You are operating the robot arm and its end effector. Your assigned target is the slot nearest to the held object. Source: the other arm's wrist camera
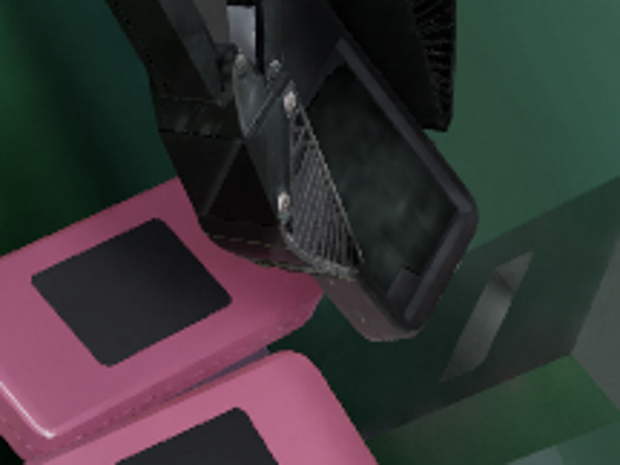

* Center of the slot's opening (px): x=487, y=315
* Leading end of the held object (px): x=434, y=284
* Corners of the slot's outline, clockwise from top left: x=493, y=268, x=536, y=248, x=481, y=365, x=437, y=385
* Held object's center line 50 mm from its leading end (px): x=335, y=161
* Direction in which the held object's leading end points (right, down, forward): [0.60, 0.61, 0.51]
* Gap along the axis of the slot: 0.0195 m
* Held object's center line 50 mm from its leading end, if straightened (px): x=324, y=157
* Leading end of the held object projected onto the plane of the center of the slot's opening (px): x=475, y=332

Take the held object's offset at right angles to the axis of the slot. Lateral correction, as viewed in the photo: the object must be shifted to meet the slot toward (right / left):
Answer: Right

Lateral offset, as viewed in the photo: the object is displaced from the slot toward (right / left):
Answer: Left

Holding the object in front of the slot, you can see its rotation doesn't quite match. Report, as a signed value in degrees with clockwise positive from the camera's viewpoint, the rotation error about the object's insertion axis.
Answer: +12 degrees

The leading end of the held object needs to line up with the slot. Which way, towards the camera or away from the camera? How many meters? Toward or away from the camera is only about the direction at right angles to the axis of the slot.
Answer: Can't tell exactly from this view: somewhere between 0.0030 m towards and 0.0070 m away. I'd look again from closer, or from another side.

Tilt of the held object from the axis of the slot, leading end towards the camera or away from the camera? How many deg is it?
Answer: Away, 10°

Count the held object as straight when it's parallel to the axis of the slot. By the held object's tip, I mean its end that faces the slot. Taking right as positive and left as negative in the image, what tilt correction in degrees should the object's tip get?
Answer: 2°
